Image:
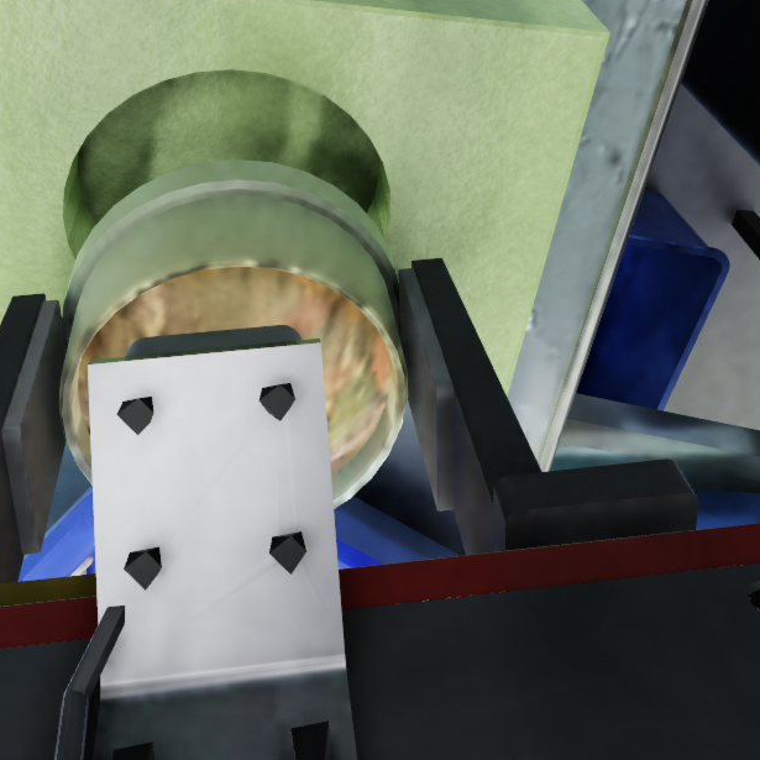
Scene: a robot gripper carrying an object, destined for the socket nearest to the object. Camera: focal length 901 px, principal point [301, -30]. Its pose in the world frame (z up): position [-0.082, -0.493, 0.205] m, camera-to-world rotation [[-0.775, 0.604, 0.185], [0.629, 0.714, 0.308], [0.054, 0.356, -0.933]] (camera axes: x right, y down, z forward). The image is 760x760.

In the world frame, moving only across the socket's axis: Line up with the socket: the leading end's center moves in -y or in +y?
-y
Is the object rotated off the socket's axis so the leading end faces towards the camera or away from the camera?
away
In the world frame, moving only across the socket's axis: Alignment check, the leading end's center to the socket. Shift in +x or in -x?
-x
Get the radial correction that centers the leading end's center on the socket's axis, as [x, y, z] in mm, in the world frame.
[-9.5, -13.6, 0.0]
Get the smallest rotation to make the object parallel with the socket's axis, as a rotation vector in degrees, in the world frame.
[-2, 3, 0]
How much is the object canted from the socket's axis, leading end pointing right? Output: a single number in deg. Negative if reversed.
-1
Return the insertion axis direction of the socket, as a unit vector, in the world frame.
[0.00, 0.00, -1.00]
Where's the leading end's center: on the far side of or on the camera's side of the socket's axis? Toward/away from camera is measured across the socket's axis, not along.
far side
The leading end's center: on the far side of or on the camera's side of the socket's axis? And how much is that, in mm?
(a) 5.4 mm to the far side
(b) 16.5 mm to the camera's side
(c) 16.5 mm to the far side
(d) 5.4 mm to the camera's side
c
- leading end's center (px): [235, 303]
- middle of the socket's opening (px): [228, 215]
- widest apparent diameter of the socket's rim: 327 px
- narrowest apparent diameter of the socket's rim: 273 px
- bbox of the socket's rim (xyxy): [64, 70, 390, 343]
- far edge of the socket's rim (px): [225, 344]
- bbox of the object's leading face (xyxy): [69, 158, 396, 434]
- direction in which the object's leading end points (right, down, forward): [-0.08, -0.30, 0.95]
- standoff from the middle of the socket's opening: 9.6 mm
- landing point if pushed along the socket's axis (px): [235, 274]
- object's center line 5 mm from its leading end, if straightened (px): [234, 319]
